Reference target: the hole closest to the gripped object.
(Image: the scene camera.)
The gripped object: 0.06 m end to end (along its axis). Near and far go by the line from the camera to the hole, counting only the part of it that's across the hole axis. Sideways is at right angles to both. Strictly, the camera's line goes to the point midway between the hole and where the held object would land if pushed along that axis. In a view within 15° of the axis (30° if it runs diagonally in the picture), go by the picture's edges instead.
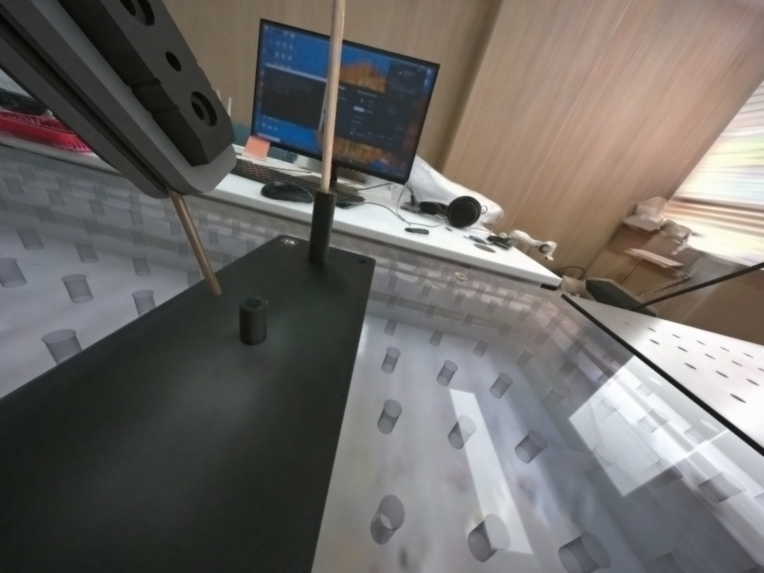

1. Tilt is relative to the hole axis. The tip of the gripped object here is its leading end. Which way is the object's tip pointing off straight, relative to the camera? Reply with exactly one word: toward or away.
toward
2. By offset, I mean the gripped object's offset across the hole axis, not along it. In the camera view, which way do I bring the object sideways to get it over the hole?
To the right
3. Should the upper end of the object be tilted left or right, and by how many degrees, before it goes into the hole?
Right, 15.0 degrees
